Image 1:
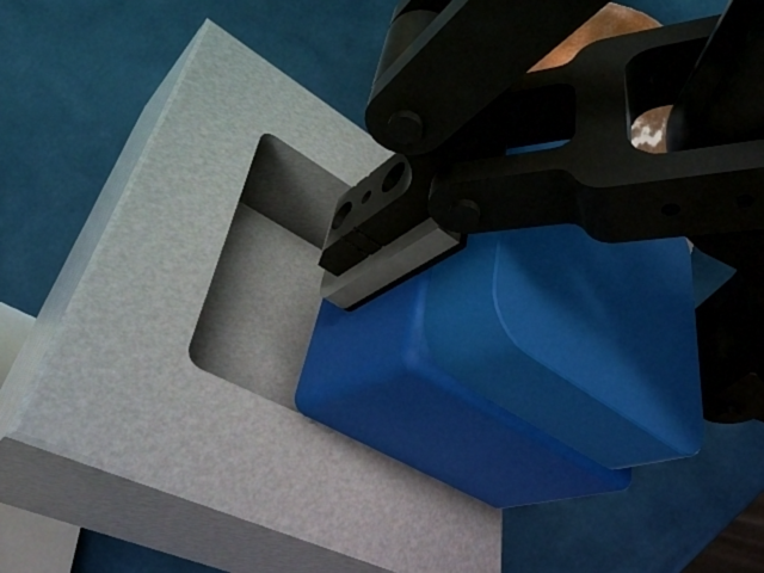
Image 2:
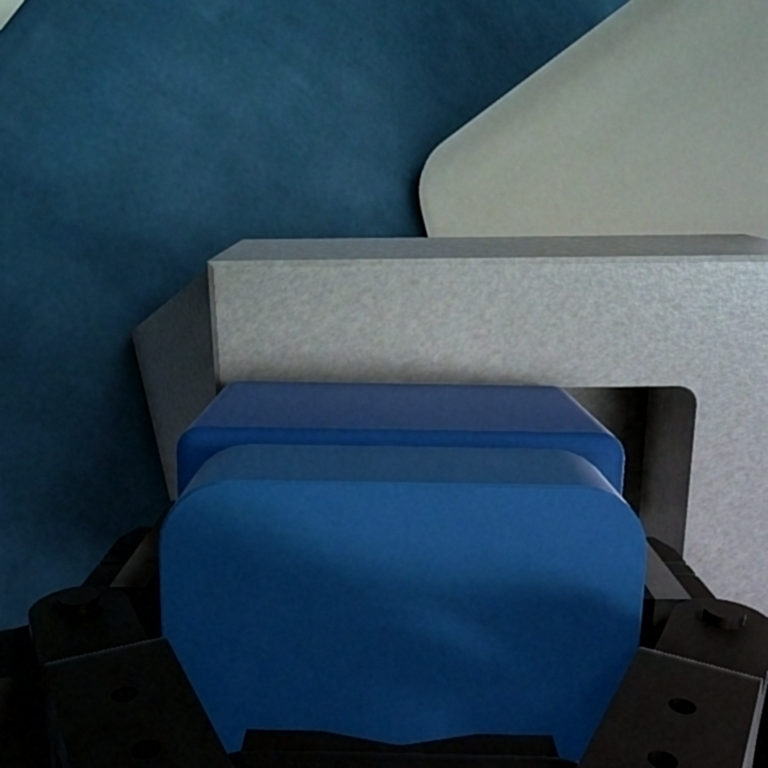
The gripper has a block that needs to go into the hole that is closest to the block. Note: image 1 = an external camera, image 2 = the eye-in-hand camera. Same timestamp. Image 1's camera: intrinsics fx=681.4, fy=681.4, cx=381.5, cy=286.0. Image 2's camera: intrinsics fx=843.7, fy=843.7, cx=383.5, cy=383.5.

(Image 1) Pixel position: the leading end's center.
[428, 343]
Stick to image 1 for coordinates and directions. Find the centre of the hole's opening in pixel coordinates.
[349, 297]
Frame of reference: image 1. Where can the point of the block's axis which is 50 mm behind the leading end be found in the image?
[592, 274]
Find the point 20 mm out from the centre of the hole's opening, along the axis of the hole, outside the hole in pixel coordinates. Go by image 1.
[402, 263]
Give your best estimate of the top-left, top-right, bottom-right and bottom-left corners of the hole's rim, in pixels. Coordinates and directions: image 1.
[263, 128], [456, 256], [439, 476], [183, 361]
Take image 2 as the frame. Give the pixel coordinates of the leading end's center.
[392, 548]
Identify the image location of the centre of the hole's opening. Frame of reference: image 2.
[511, 553]
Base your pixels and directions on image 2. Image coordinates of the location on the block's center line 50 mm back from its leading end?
[399, 690]
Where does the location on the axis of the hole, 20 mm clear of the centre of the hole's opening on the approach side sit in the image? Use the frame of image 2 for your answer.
[528, 605]
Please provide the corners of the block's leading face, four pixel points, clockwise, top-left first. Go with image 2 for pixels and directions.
[220, 380], [571, 385], [551, 703], [226, 699]
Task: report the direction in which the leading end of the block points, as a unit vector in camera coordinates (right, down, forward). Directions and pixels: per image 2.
[-0.01, -0.19, 0.98]
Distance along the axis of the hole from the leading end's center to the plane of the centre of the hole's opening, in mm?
3.5 mm
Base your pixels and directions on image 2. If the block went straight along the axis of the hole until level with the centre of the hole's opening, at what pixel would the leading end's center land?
[392, 540]
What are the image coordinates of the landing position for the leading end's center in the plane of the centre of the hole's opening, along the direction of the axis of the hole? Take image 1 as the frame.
[419, 348]
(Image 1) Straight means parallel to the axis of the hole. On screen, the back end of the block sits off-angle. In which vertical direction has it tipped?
Down
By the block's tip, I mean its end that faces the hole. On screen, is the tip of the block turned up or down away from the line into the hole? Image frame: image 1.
up
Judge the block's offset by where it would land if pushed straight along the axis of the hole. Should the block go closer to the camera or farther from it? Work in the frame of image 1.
Closer
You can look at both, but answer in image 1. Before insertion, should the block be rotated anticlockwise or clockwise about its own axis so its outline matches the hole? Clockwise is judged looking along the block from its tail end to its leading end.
anticlockwise
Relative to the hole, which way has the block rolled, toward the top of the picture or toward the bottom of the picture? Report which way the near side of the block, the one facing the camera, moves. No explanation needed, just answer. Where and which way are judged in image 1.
up
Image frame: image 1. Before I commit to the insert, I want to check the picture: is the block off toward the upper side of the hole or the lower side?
It's off toward the lower side in the picture.
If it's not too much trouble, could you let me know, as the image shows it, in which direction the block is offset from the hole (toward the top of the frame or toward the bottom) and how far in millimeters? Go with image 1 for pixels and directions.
Toward the bottom of the frame, 19.7 mm
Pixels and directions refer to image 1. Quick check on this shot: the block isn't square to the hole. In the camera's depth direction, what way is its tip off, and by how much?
Away from the camera, 3°
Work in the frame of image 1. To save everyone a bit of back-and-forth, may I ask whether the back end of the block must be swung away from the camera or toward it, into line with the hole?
Away
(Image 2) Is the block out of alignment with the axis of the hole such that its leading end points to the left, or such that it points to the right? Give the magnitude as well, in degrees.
left, 1°
